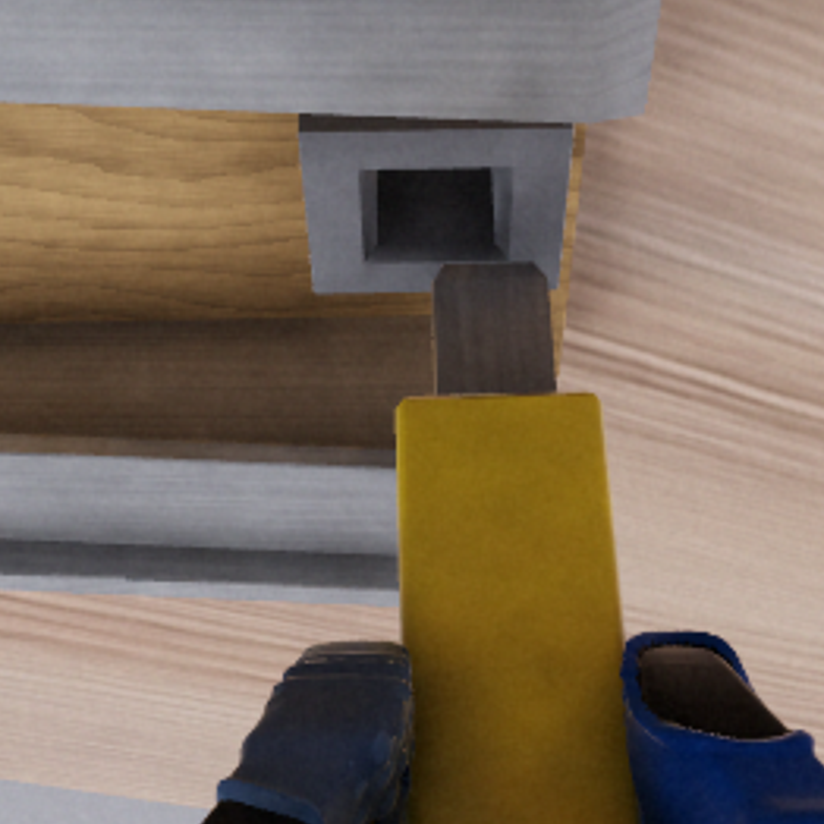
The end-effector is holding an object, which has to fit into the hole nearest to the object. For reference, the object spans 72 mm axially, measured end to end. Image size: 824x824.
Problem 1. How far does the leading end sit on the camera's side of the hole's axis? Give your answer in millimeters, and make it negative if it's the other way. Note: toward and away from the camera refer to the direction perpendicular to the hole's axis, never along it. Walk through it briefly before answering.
Leading end at (487, 288), hole at (436, 217)
Gap along the axis ≈ 7.2 mm
Pushed straight in, it lands at (484, 234)
Its miss has a component of 19.3 px further from the camera
Scale that way ≈ 5.7 px/mm
Offset = 19.3 / 5.7 = 3.4 mm
So: -3.4
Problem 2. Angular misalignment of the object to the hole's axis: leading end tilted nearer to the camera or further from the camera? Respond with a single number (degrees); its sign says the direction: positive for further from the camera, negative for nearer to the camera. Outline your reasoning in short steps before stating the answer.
Leading end at (487, 288)
50 mm back along its center line: (513, 738)
If it were straight, that would be at (508, 734)
The difference has a component of 4.0 px further from the camera
At about 4.07 px/mm, that's 4.0 / 4.07 = 1.0 mm
Its back end leans asin(1.0 / 50) = 1° that way, so its leading end points nearer to the camera
So: -1
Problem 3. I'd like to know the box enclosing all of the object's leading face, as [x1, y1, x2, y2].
[436, 256, 540, 317]
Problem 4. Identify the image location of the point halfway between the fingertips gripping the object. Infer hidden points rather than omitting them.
(511, 670)
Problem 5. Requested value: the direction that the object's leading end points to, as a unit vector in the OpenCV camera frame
[-0.04, -0.84, 0.54]
